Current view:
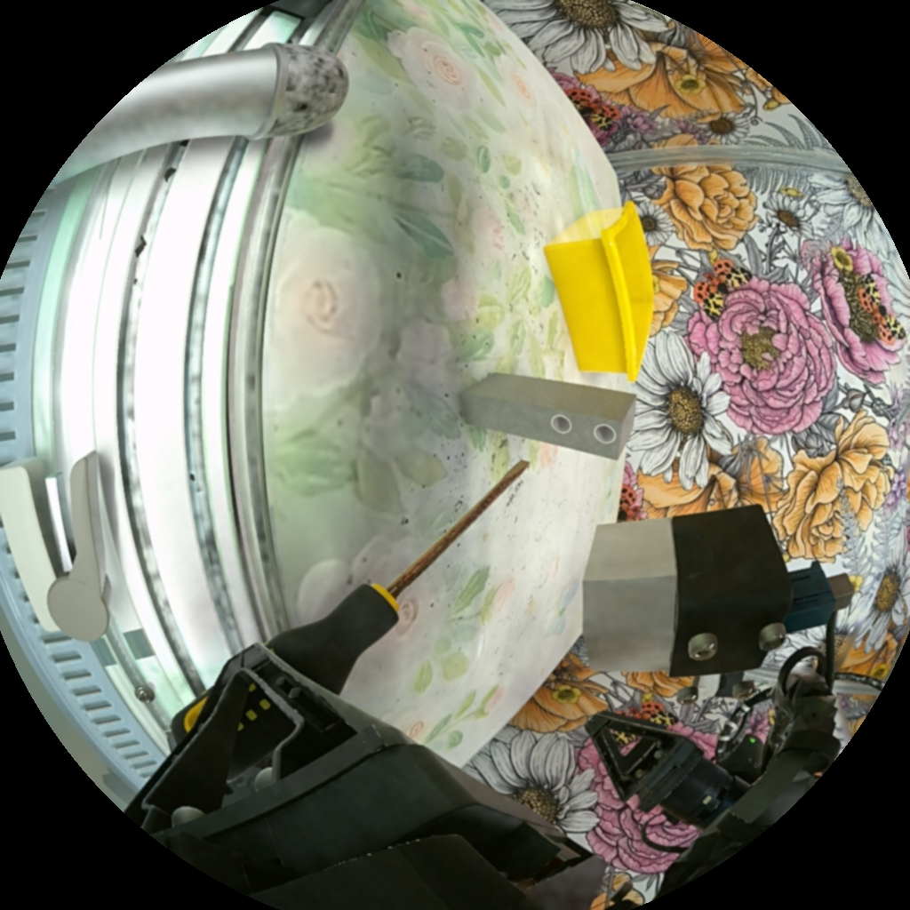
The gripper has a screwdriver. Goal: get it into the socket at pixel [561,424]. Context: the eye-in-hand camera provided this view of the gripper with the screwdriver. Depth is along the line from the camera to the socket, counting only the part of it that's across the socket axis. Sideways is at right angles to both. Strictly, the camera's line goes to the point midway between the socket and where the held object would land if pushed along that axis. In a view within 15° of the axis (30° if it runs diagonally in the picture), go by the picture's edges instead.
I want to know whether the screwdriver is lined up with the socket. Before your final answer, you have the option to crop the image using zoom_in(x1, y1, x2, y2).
zoom_in(450, 400, 570, 520)
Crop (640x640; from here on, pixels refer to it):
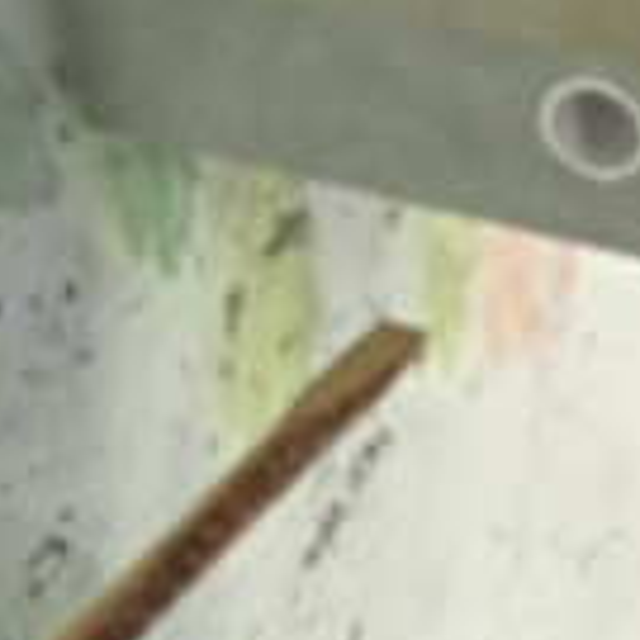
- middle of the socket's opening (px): (595, 129)
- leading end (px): (406, 328)
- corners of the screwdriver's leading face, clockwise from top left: (382, 316), (430, 330), (430, 339), (383, 326)
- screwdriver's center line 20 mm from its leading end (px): (298, 439)
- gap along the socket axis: 32.8 mm
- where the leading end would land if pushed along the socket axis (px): (544, 178)
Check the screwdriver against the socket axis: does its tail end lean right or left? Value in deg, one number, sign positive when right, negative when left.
-1
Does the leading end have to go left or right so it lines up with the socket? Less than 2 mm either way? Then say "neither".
neither
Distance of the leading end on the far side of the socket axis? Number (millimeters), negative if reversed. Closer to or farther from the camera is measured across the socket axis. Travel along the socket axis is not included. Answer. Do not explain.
+9.4
